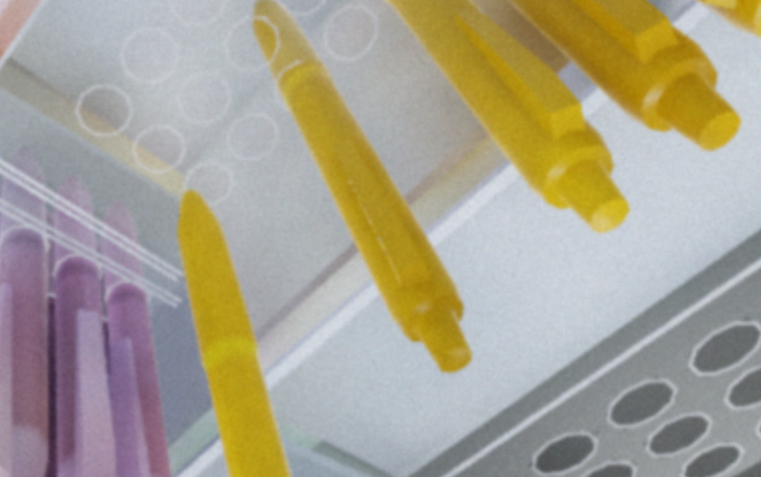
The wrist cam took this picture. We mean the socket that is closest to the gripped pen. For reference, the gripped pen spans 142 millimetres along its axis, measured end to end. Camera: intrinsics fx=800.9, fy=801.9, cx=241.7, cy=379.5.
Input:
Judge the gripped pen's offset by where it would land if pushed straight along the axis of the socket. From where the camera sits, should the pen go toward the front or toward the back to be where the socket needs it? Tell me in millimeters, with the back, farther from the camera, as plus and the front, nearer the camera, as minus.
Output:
+2 mm
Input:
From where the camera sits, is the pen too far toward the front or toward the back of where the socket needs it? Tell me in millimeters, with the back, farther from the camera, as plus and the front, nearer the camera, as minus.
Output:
-2 mm
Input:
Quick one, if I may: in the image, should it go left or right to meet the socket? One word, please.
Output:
right
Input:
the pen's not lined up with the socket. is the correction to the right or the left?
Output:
to the right
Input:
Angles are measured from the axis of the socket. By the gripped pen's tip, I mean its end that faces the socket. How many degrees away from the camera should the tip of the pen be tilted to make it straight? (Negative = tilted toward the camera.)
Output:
10°
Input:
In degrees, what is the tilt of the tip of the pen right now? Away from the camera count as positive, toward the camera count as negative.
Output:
-10°
